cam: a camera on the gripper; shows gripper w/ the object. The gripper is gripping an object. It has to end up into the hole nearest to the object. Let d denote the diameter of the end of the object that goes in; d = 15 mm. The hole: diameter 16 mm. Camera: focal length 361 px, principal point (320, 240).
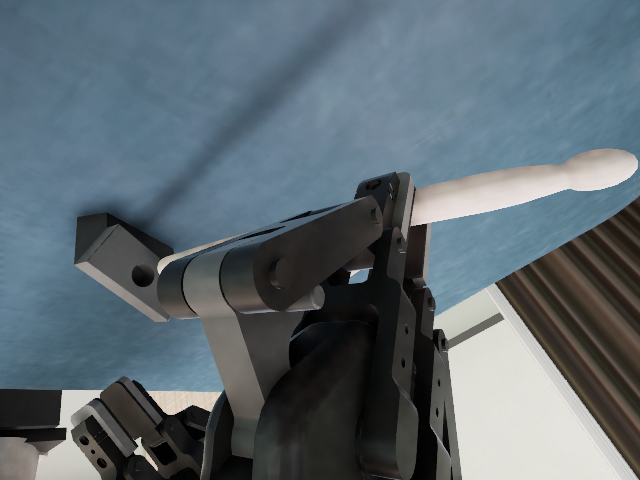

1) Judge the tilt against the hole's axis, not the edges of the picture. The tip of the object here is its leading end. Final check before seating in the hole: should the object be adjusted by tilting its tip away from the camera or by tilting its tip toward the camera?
It should be adjusted by tilting its tip 1.6° away from the camera.
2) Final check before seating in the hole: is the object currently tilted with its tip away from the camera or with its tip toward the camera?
It is tilted with its tip 1.6° toward the camera.
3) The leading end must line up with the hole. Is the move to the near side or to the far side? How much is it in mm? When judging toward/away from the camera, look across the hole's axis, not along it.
6.1 mm to the near side
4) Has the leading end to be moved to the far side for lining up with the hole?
No
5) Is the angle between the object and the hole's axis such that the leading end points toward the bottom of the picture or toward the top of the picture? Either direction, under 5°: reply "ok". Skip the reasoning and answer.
ok
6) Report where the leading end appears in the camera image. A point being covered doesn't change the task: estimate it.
(165, 268)
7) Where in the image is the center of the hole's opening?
(143, 275)
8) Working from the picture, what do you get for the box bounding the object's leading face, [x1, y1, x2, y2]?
[156, 258, 175, 279]
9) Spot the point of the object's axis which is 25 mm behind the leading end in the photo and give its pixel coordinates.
(190, 262)
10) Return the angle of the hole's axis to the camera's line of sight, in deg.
30.5
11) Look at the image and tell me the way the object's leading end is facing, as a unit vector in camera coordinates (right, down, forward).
[-0.83, 0.19, 0.52]
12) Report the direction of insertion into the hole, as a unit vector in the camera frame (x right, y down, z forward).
[-0.82, 0.16, 0.54]
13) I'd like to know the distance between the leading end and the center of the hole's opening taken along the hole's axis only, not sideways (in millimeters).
16.8
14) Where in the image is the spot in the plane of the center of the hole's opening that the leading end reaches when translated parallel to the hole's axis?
(151, 271)
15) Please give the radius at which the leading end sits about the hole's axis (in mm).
6.3
